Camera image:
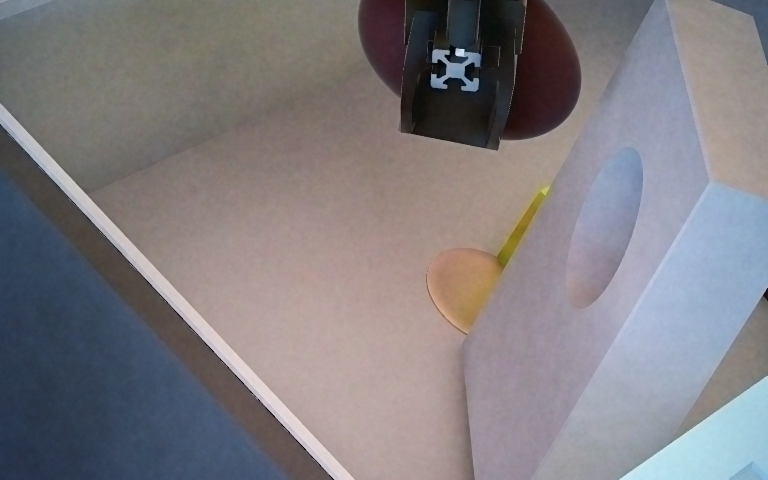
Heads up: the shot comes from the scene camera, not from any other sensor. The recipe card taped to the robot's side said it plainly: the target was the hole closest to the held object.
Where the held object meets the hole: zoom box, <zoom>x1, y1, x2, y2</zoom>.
<zoom>318, 0, 768, 450</zoom>
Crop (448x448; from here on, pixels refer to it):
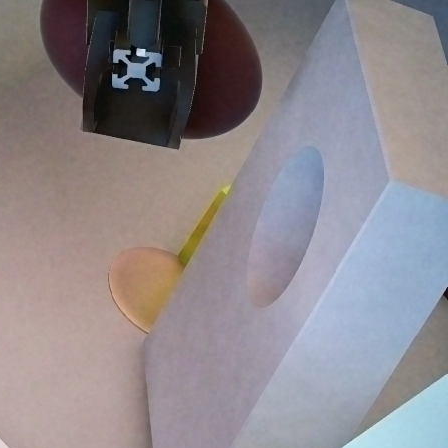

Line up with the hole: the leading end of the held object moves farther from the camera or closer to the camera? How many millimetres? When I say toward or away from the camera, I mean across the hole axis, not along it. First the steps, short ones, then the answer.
Leading end at [248, 107], hole at [284, 226]
Gap along the axis ≈ 13.2 mm
Pushed straight in, it lands at [297, 125]
Its miss has a component of 20.8 px farther from the camera
Scale that way ≈ 1.38 px/mm
Offset = 20.8 / 1.38 = 15.1 mm
Final answer: closer, 15.1 mm

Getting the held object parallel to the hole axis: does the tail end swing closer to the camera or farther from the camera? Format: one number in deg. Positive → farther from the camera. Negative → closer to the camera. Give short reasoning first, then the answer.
Leading end at [248, 107]
10 mm back along its center line: [216, 87]
If it were straight, that would be at [210, 94]
The difference has a component of 2.0 px closer to the camera
At about 1.23 px/mm, that's 2.0 / 1.23 = 1.6 mm
Its tail end leans asin(1.6 / 10) = 9° that way, so its leading end points farther from the camera
Final answer: +9

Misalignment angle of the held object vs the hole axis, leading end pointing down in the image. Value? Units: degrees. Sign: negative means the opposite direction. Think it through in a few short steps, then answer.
Leading end at [248, 107]
10 mm back along its center line: [216, 87]
If it were straight, that would be at [210, 94]
The difference has a component of 8.5 px up in the image
At about 4.22 px/mm, that's 8.5 / 4.22 = 2.0 mm
Its tail end leans asin(2.0 / 10) = 12° that way, so its leading end points down in the image
Final answer: +12

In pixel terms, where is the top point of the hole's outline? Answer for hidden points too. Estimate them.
[312, 146]

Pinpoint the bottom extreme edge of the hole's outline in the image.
[256, 306]

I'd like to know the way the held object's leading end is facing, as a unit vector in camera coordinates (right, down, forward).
[0.78, 0.46, 0.41]
